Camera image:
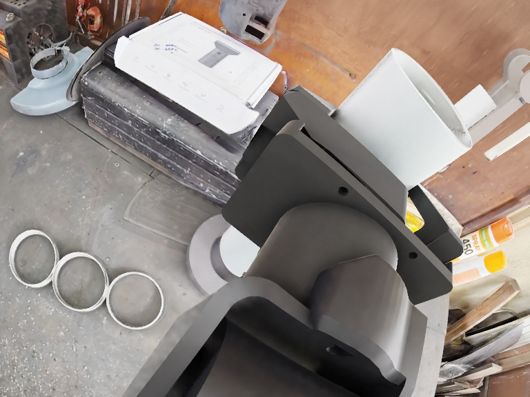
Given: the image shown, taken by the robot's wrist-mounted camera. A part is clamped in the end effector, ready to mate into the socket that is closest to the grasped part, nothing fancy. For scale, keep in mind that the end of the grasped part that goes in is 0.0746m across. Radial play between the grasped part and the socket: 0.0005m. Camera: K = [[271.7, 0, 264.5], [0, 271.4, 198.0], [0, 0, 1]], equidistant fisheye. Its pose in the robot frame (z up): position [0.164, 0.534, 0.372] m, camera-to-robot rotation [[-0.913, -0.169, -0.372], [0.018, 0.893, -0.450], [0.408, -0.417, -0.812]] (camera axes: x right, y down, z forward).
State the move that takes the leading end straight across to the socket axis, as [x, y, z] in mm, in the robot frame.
[9.4, 7.0, 0.0]
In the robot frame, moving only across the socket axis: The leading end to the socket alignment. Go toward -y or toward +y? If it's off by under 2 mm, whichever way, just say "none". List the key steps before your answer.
Move to the right ≈ -9.2 mm, along [-1.00, 0.02, 0.00]
Move toward the bottom of the picture ≈ 7.2 mm, along [0.02, 1.00, 0.00]
y: -9.2 × 0.02 + 7.2 × 1.0 = 7.0 mm
=> +y
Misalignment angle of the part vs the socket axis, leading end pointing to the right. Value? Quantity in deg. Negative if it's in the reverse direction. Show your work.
Leading end at [244, 251]
50 mm back along its center line: [260, 239]
If it were straight, that would be at [259, 241]
The difference has a component of 0.8 px to the right
At about 0.78 px/mm, that's 0.8 / 0.78 = 1.0 mm
Its tail end leans asin(1.0 / 50) = 1° that way, so its leading end points to the left
=> -1
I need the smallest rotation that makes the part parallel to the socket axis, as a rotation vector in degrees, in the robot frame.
[-2, 1, 0]
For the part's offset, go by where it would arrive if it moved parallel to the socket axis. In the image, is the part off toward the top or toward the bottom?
Top
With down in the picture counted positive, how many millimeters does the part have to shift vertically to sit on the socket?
7.2 mm
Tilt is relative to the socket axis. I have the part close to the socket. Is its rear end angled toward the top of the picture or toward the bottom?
Top
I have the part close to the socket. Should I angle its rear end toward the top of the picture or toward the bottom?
Bottom
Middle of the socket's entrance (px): [236, 256]
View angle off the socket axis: 23 degrees
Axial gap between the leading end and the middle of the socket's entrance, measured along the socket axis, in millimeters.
Unclear from this far: probably 1 to 39 mm. A closer look would help.
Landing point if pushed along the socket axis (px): [243, 252]
